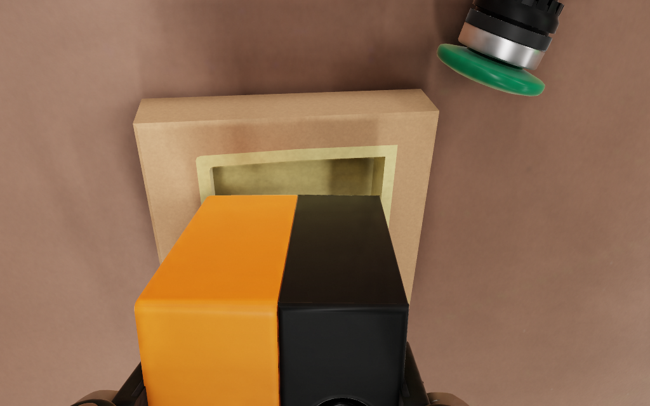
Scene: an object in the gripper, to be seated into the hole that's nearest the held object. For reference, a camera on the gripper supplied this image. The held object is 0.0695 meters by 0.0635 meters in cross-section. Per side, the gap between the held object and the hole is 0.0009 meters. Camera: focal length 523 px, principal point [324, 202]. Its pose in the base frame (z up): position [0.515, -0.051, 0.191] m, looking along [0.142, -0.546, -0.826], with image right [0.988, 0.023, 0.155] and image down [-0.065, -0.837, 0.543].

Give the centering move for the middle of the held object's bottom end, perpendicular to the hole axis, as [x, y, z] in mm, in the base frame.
[3.5, 8.3, 0.0]

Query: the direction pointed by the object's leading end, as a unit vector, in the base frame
[0.17, -0.23, -0.96]

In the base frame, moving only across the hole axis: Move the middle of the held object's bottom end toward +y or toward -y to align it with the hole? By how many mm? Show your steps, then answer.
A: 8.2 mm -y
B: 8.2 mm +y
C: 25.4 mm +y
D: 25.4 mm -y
Move to the right ≈ 4.5 mm, along [0.99, 0.13, 0.00]
Move further from the camera ≈ -7.7 mm, along [0.13, -0.99, 0.00]
y: 4.5 × 0.13 + -7.7 × -0.99 = 8.2 mm
=> B

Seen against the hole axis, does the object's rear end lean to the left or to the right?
Left

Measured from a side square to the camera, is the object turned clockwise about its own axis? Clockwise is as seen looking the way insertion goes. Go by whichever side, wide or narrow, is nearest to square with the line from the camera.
No

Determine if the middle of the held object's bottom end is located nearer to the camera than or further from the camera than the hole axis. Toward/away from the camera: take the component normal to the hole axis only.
Further

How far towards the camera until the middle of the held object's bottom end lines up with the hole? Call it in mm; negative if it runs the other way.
7.7

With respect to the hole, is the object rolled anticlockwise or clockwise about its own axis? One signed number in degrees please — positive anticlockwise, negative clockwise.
0

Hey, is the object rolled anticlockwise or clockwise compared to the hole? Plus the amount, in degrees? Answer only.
0°

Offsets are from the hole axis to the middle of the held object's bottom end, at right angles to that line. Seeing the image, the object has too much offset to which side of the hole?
The left

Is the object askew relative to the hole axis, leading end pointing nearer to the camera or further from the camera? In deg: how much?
Further, 15°

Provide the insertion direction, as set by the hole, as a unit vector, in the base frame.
[0.00, 0.00, -1.00]
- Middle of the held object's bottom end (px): [294, 276]
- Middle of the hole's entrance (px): [299, 238]
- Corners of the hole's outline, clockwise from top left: [208, 165], [385, 155], [371, 295], [224, 309]
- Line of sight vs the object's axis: 28°
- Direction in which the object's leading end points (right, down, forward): [0.01, -0.34, 0.94]
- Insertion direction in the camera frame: [-0.15, -0.54, 0.83]
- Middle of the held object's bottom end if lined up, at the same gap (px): [303, 259]
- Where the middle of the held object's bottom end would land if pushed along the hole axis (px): [291, 254]
